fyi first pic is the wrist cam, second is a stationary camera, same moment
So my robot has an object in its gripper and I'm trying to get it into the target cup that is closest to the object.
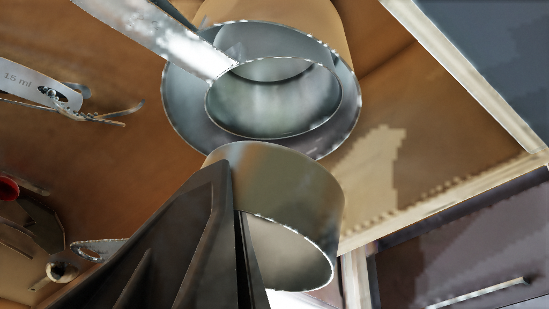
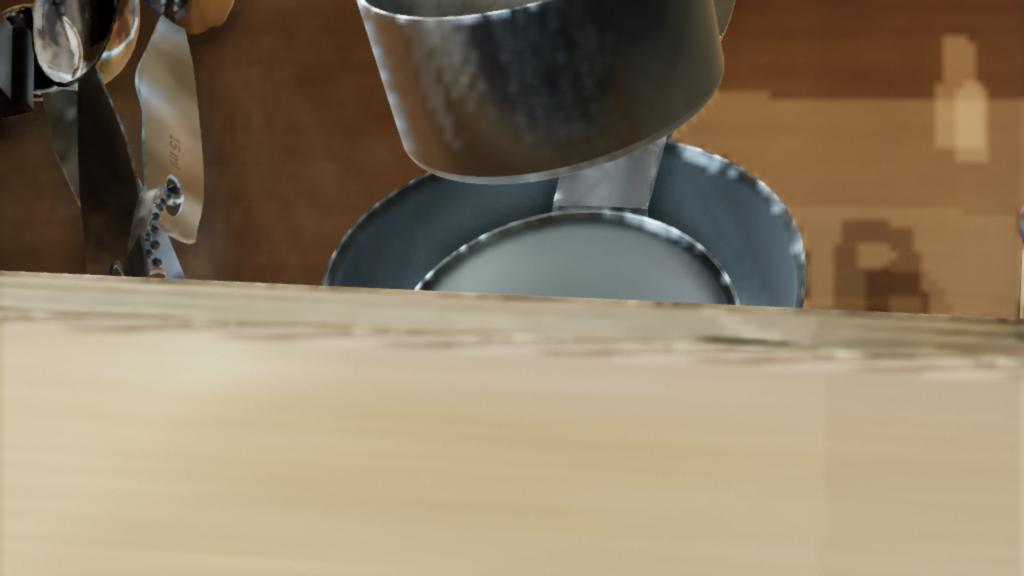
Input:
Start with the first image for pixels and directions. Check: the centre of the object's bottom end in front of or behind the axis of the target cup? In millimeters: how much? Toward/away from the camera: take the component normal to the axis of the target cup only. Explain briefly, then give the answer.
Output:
The first image: leading end at [273, 184], target cup at [262, 105]
The second image: leading end at [562, 110], target cup at [569, 282]
Let g be the gap along the axis, d the offset away from the first image's camera, and s the offset to the right in the first image
s ≈ 6.0 mm
In the first image it looks 29.0 mm out along the axis: 0.7 g + 0.72 d - 0.02 s = 29.0
In the second image it looks 27.5 mm out along the axis: 0.78 g - 0.3 d - 0.55 s = 27.5
Solving: g = 40.1 mm, d = 1.5 mm
=> Behind, 1.5 mm

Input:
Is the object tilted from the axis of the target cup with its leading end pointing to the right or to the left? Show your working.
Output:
Leading end at [273, 184]
20 mm back along its center line: [259, 230]
If it were straight, that would be at [272, 231]
The difference has a component of 12.9 px to the left
At about 2.89 px/mm, that's 12.9 / 2.89 = 4.5 mm
Its back end leans asin(4.5 / 20) = 13° that way, so its leading end points to the right
=> Right

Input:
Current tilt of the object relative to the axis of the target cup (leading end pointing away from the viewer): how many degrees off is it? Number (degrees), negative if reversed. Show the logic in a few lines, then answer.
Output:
If it were straight, the object would be seen about 54° from end-on
It's seen about 57° from end-on
Its back end leans 57 - 54 = 3° away from the viewer, so its leading end points toward the viewer
=> -3

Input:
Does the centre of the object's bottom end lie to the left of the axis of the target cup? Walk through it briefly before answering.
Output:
Leading end at [273, 184], target cup at [262, 105]
Gap along the axis ≈ 40.0 mm
Pushed straight in, it lands at [275, 109]
Its miss has a component of 14.0 px to the right
Scale that way ≈ 2.35 px/mm
Offset = 14.0 / 2.35 = 6.0 mm
=> No
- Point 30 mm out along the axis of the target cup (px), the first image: [258, 160]
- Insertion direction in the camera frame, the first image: [0.02, -0.77, 0.64]
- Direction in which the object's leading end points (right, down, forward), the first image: [0.25, -0.76, 0.60]
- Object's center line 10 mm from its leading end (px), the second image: [548, 55]
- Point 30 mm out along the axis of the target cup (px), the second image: [557, 140]
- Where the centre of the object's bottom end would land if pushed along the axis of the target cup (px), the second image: [579, 304]
